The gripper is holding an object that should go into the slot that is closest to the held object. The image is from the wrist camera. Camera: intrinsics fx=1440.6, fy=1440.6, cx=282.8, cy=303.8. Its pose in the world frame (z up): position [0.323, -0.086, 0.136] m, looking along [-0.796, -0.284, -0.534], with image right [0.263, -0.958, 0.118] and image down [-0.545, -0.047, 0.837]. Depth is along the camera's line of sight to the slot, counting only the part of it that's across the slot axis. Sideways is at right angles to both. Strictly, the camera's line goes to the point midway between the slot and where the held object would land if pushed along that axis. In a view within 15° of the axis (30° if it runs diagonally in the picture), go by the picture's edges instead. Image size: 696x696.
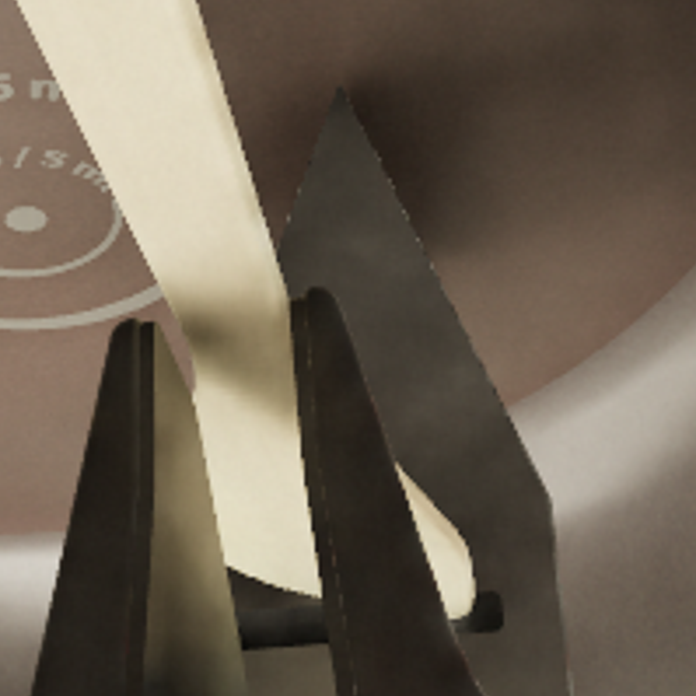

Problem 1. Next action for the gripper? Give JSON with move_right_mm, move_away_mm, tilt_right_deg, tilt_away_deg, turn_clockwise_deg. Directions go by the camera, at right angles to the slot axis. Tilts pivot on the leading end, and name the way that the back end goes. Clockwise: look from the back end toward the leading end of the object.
{"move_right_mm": 0.0, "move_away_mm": -2.0, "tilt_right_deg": -1, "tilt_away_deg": 2, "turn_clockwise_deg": -17}
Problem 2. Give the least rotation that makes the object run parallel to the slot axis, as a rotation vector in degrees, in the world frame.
[-1, 2, 2]
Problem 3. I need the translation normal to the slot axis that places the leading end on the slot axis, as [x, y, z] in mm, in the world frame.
[0.3, -0.5, 1.9]
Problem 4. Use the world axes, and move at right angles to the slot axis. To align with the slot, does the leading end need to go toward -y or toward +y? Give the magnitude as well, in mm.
0.5 mm -y
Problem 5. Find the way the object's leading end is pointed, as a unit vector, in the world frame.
[-0.90, -0.42, -0.03]
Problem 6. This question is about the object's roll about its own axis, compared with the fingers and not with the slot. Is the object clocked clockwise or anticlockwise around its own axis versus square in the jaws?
clockwise
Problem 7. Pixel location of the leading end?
(347, 594)
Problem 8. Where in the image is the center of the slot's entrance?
(360, 621)
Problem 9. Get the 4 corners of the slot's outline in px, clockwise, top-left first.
(222, 612), (501, 590), (504, 631), (221, 651)
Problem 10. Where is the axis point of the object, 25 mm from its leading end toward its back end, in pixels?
(312, 508)
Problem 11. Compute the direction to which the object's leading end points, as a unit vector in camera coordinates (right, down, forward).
[0.16, 0.48, 0.86]
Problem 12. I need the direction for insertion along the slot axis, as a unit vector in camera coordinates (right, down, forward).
[0.20, 0.51, 0.84]
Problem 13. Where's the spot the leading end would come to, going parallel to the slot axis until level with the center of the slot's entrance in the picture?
(352, 605)
